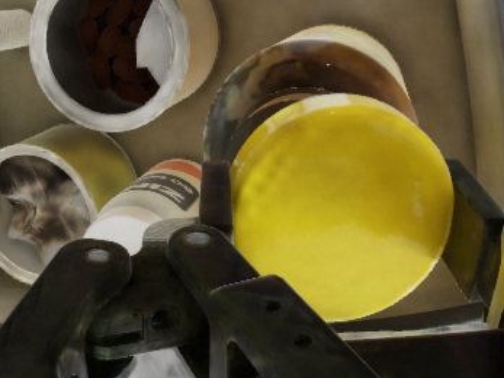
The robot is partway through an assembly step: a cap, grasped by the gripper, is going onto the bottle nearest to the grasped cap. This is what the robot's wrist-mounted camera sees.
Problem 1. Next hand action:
Tilt the cap's tail end 14° left, pivoting on its leading end. Move the cap 11.2 mm left and 8.2 mm to the far side. Then guide it straight on.
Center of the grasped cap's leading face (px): (333, 201)
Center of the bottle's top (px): (299, 178)
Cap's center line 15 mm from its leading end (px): (344, 224)
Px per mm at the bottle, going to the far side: 3.0
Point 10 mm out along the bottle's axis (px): (295, 188)
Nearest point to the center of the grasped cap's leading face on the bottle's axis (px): (283, 215)
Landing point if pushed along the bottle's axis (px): (341, 165)
